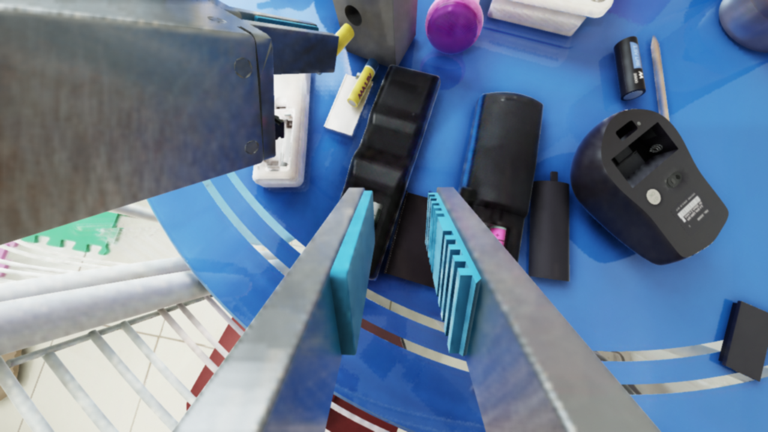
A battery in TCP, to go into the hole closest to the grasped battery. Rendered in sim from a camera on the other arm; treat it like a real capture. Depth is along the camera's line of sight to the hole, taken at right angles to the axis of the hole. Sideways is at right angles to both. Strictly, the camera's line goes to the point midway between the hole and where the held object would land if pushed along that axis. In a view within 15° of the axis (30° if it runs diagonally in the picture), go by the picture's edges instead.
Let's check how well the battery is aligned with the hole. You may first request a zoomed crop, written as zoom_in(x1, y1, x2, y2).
zoom_in(300, 0, 400, 100)
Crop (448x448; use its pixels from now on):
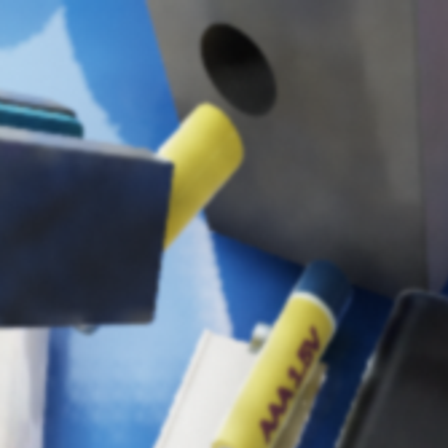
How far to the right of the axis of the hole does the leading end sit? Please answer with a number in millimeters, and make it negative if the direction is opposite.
2.7
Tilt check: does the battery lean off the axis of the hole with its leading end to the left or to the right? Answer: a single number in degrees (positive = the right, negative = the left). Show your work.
Leading end at (220, 134)
10 mm back along its center line: (186, 173)
If it were straight, that would be at (193, 179)
The difference has a component of 8.6 px to the left
At about 6.76 px/mm, that's 8.6 / 6.76 = 1.3 mm
Its tail end leans asin(1.3 / 10) = 7° that way, so its leading end points to the right
Answer: 7
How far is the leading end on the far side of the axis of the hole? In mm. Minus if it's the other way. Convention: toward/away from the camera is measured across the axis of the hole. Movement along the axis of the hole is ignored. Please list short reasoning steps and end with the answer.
Leading end at (220, 134), hole at (238, 71)
Gap along the axis ≈ 8.9 mm
Pushed straight in, it lands at (244, 96)
Its miss has a component of 12.6 px further from the camera
Scale that way ≈ 4.11 px/mm
Offset = 12.6 / 4.11 = 3.1 mm
Answer: 3.1
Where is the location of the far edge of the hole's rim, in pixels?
(223, 97)
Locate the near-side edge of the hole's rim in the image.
(255, 43)
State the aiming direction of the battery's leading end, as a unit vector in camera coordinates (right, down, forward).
[0.57, -0.81, 0.16]
